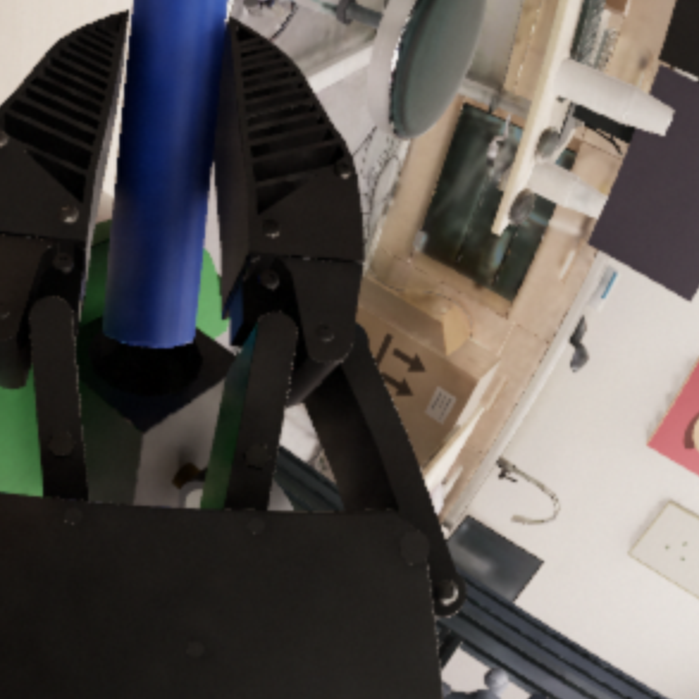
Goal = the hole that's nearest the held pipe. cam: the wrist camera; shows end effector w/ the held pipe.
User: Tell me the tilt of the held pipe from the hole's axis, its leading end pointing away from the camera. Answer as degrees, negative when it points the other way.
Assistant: -26
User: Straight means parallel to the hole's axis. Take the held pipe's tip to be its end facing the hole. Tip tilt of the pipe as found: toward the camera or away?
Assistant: As found, the tip is tilted 26° toward the camera.
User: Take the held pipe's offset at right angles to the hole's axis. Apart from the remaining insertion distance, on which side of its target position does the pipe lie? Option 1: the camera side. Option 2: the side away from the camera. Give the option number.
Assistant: 1
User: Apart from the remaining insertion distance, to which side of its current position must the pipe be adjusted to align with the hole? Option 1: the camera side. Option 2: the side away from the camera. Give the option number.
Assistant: 2
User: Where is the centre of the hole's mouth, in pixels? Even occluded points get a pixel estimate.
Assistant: (145, 355)
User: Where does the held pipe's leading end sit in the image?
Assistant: (147, 335)
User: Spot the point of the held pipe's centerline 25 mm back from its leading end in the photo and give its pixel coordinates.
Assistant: (156, 234)
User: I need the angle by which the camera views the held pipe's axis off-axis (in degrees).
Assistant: 74°
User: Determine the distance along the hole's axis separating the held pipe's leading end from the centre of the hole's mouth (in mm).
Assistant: 11.0 mm
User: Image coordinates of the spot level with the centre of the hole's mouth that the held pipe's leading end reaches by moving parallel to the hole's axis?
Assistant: (142, 366)
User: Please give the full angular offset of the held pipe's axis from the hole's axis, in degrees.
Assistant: 26°
